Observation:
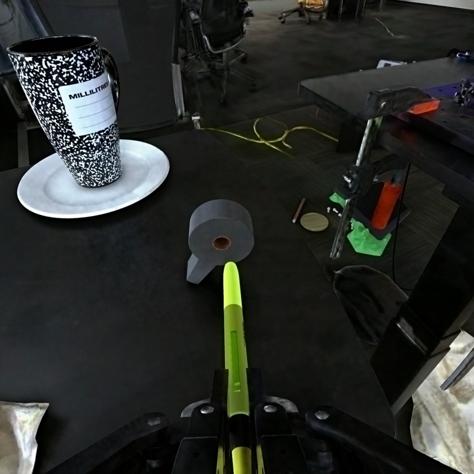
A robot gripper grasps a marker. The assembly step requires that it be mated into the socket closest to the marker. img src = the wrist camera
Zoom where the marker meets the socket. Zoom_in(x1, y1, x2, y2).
zoom_in(170, 220, 270, 320)
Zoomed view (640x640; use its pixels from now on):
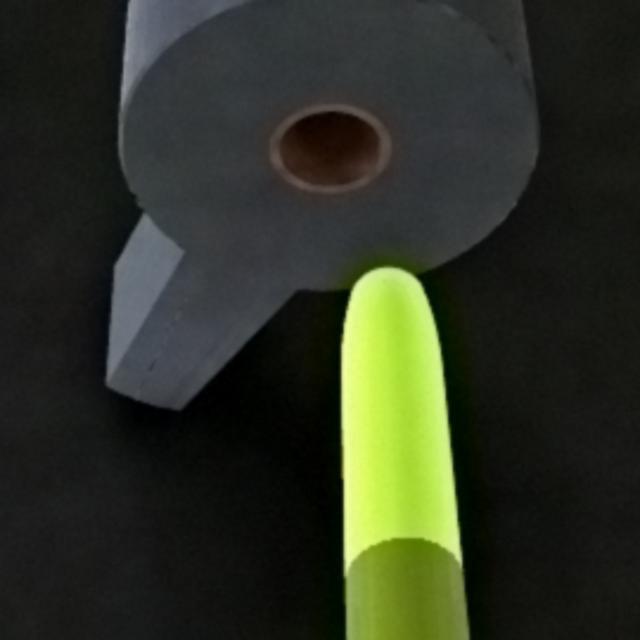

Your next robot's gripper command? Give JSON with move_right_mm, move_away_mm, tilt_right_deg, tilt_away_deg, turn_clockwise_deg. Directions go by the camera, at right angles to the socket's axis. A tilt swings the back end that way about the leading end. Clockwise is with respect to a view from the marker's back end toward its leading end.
{"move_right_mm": -6.4, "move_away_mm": -9.8, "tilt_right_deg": 0, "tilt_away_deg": 11, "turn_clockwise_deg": 0}
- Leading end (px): [387, 292]
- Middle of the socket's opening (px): [330, 149]
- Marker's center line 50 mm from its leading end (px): [403, 574]
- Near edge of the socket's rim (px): [328, 111]
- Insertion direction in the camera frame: [-0.06, -0.67, 0.74]
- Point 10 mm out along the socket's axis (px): [332, 204]
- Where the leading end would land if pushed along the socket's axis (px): [382, 201]
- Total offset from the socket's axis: 11.7 mm
